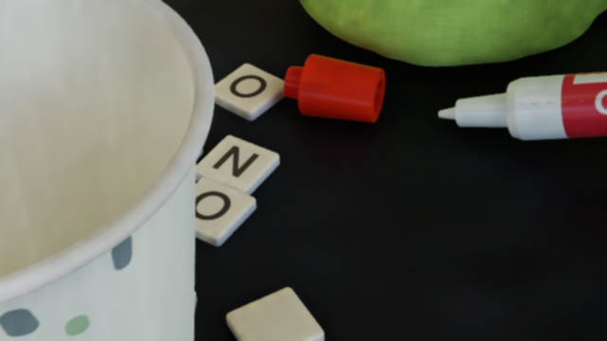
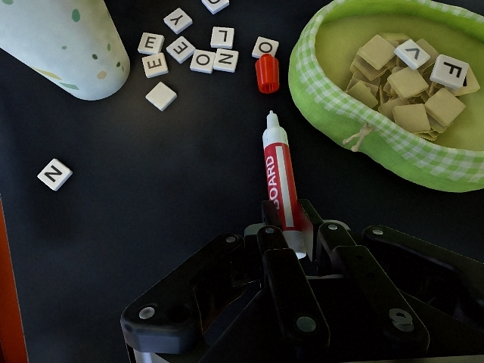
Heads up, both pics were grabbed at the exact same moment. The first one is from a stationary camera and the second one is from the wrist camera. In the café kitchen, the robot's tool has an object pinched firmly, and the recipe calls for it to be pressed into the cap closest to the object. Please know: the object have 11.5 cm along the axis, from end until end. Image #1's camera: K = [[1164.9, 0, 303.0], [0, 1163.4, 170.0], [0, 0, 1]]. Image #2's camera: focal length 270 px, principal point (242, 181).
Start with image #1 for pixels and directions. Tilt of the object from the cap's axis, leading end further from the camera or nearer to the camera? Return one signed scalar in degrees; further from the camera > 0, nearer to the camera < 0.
10.5
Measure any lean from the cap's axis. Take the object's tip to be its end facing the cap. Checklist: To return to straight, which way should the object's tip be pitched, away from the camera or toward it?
The tip should be pitched 10.5° toward the camera.
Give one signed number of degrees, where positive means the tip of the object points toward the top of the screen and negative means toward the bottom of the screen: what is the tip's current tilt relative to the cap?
-12.2
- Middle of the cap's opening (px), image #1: (378, 96)
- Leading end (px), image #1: (438, 114)
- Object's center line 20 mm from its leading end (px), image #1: (505, 110)
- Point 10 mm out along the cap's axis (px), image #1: (411, 101)
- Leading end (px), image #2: (271, 111)
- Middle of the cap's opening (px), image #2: (269, 88)
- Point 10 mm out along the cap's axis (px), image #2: (270, 99)
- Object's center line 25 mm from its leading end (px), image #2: (274, 135)
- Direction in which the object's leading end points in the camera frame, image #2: [-0.05, -0.87, 0.49]
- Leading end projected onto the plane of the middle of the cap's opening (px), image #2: (269, 90)
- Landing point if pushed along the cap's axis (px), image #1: (379, 104)
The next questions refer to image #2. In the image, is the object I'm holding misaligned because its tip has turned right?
No
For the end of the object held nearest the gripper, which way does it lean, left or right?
right
